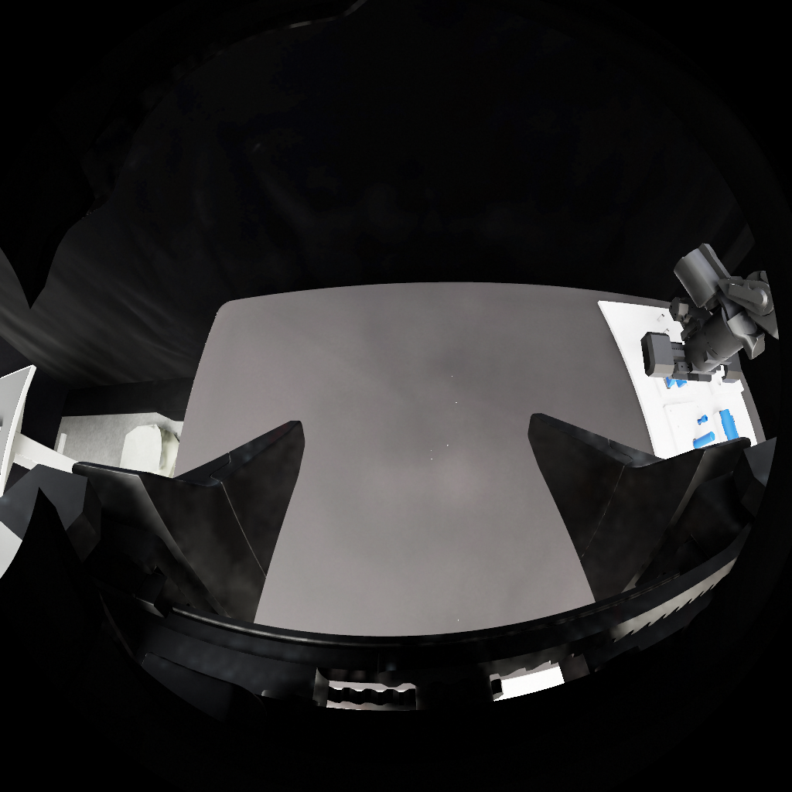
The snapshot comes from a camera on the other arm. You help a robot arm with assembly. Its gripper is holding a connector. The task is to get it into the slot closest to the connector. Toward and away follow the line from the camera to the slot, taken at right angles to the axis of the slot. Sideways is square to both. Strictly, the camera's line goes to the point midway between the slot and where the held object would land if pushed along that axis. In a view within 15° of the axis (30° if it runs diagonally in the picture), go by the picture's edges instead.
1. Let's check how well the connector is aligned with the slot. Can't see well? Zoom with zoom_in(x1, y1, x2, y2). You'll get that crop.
zoom_in(610, 310, 710, 410)
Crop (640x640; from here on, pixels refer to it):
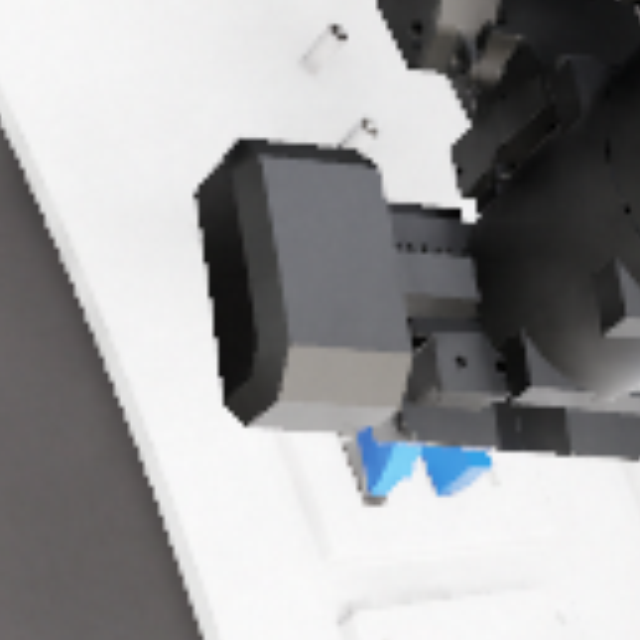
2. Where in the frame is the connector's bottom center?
[372, 464]
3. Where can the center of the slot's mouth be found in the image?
[361, 465]
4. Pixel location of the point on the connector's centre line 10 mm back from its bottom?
[387, 444]
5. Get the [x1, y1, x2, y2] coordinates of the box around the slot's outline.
[340, 433, 381, 498]
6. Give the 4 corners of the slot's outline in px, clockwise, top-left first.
[340, 434], [356, 433], [381, 497], [365, 498]
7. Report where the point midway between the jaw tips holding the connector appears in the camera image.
[391, 428]
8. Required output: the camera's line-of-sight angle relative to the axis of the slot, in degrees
54°
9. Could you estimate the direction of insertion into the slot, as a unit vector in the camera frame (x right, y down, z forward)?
[0.03, 0.44, 0.90]
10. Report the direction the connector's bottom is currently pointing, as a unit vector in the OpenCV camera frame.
[0.29, 0.49, 0.82]
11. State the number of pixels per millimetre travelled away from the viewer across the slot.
2.0
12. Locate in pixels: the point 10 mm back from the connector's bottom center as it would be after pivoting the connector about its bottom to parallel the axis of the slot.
[394, 446]
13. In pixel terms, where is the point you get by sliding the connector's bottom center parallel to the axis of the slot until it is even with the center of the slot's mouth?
[361, 473]
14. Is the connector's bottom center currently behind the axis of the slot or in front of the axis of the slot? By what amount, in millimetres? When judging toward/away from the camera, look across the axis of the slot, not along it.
Hard to tell from this view: somewhere between 11.0 mm in front and 0.0 mm. A closer look or another angle would help.
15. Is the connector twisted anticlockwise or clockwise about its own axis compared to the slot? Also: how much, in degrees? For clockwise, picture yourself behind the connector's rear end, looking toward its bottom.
Hard to tell from this view: probably between 36° clockwise and 4° clockwise. I'd look again from closer, or from another side.
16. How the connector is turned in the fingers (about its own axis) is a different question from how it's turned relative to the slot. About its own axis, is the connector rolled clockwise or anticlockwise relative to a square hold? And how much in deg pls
Unclear from this view: probably between 25° clockwise and 7° anticlockwise. A closer look or another angle would help.
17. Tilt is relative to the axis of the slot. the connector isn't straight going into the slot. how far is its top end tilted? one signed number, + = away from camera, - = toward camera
-13°
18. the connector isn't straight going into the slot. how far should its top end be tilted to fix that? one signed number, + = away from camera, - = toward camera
+13°
